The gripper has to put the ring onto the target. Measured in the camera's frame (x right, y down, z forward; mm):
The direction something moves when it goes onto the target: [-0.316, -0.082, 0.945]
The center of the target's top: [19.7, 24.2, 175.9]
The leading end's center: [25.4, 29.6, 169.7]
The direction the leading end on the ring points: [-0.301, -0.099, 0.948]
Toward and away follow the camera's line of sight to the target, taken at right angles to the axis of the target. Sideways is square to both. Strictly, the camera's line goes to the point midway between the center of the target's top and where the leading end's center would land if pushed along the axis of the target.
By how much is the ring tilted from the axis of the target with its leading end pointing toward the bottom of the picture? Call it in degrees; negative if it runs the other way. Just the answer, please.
-1
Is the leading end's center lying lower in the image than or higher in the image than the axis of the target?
lower
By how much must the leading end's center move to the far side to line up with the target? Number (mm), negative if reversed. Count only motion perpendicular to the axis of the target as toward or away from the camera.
-5
